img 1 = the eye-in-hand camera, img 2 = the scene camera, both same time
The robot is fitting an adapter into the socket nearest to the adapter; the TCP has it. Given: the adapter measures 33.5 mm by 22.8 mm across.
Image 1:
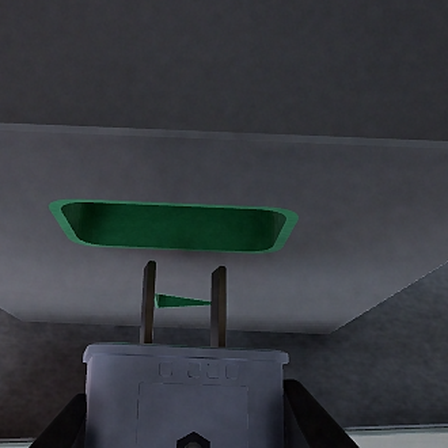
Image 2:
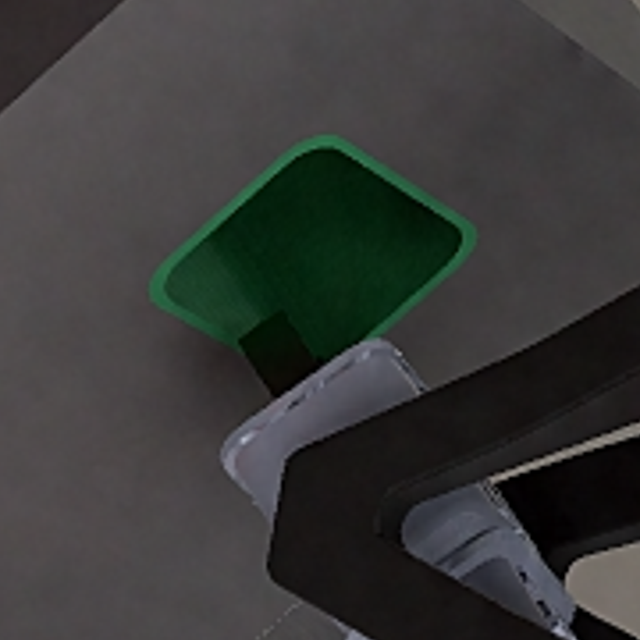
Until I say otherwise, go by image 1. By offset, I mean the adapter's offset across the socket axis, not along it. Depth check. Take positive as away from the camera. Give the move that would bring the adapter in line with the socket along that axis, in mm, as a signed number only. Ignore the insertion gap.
-9.6
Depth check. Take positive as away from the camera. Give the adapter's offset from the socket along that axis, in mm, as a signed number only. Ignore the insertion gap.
+9.6
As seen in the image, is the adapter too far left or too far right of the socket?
Too far right
